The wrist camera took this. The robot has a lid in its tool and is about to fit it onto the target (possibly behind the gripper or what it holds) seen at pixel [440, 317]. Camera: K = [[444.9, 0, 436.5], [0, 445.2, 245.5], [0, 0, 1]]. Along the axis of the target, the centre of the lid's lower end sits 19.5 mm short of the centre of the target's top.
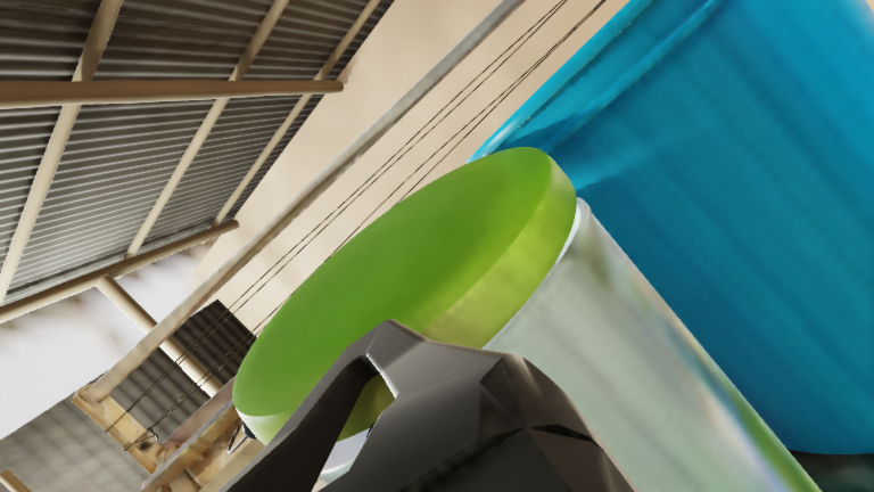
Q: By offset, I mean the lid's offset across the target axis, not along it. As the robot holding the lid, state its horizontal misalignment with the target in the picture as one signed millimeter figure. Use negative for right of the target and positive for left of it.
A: +0.7 mm
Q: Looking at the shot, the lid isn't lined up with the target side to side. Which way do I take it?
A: Right
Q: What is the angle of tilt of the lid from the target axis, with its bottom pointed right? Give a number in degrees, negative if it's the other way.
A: -4.3
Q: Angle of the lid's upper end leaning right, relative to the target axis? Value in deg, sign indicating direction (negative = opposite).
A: +4.3
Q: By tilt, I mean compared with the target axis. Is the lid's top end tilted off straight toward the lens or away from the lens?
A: Toward the lens, 14.6 degrees.
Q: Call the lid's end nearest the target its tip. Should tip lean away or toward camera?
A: toward
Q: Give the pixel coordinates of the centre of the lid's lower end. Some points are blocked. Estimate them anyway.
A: x=404, y=282
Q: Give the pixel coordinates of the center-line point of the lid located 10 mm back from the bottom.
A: x=388, y=262
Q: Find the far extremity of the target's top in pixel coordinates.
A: x=422, y=299
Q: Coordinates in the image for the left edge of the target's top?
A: x=308, y=447
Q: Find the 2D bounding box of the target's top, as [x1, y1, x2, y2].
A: [305, 196, 586, 473]
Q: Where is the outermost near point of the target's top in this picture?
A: x=480, y=358
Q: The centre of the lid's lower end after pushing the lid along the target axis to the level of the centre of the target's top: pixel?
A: x=440, y=319
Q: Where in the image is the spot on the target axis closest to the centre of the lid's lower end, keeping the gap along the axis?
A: x=405, y=280
